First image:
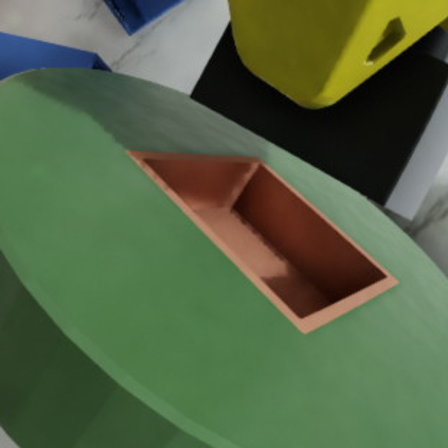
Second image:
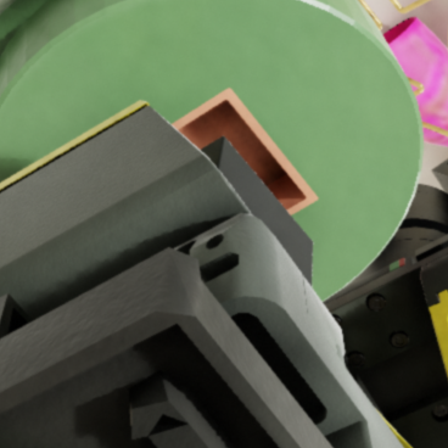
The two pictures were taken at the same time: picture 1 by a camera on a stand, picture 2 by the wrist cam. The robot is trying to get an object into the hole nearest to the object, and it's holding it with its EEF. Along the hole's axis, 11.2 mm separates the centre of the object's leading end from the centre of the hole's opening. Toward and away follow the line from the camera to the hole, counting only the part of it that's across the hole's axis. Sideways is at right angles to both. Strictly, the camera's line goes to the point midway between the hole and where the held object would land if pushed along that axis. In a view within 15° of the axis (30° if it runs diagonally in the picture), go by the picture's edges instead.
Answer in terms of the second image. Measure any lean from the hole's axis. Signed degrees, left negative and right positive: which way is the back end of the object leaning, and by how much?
-13°

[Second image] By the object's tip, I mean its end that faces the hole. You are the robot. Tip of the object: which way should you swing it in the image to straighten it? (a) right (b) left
b

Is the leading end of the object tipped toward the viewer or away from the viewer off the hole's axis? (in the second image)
away

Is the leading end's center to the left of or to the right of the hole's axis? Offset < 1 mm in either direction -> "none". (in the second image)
none

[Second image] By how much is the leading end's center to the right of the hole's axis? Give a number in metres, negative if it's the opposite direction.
-0.0004

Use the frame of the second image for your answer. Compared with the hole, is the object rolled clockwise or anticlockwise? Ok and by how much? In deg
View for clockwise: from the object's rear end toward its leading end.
anticlockwise, 4°

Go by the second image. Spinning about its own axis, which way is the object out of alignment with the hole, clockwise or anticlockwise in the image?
It's out anticlockwise.
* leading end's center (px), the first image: (312, 165)
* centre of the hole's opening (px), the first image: (276, 223)
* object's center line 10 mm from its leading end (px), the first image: (343, 107)
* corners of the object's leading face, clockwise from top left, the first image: (187, 96), (267, 139), (411, 221), (383, 206)
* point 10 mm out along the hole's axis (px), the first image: (310, 173)
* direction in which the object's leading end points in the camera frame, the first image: [-0.47, 0.88, 0.12]
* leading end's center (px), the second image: (209, 224)
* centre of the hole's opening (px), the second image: (203, 190)
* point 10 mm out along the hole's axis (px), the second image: (210, 219)
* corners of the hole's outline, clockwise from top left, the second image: (95, 182), (226, 98), (307, 198), (183, 270)
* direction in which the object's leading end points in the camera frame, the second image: [0.14, -0.56, 0.82]
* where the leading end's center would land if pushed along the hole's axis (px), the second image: (201, 191)
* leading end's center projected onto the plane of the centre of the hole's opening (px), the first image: (274, 221)

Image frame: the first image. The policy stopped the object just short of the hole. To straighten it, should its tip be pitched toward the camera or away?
Its tip should be pitched away from the camera.

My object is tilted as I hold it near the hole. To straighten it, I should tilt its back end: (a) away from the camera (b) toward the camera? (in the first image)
b
